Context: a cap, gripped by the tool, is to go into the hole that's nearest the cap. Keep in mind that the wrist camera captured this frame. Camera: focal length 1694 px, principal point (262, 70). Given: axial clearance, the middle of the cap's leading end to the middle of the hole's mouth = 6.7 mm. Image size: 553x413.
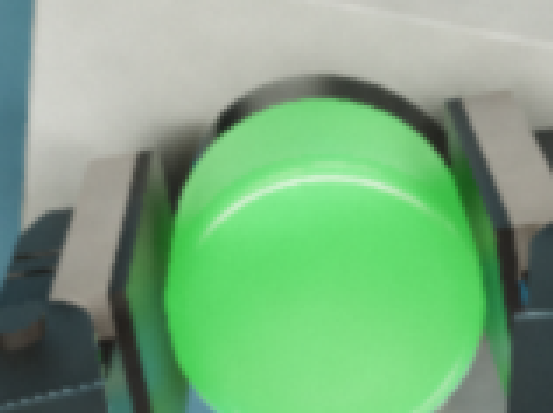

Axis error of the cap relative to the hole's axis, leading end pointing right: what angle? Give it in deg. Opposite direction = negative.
-10
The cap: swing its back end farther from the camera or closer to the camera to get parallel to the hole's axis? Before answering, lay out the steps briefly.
Leading end at (320, 237)
10 mm back along its center line: (323, 275)
If it were straight, that would be at (300, 285)
The difference has a component of 16.4 px closer to the camera
At about 8.46 px/mm, that's 16.4 / 8.46 = 1.9 mm
Its back end leans asin(1.9 / 10) = 11° that way, so its leading end points farther from the camera
Final answer: farther
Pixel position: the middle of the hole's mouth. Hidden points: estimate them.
(331, 209)
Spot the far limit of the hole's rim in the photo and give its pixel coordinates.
(285, 322)
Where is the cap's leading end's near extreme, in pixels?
(368, 105)
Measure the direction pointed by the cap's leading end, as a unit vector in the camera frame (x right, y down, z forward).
[0.01, -0.28, 0.96]
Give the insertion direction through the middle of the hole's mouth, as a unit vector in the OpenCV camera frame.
[0.23, -0.40, 0.89]
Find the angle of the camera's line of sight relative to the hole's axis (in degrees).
30°
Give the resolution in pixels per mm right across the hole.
9.2
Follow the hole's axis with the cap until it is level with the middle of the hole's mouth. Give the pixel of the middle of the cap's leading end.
(332, 207)
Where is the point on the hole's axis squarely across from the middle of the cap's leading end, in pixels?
(319, 238)
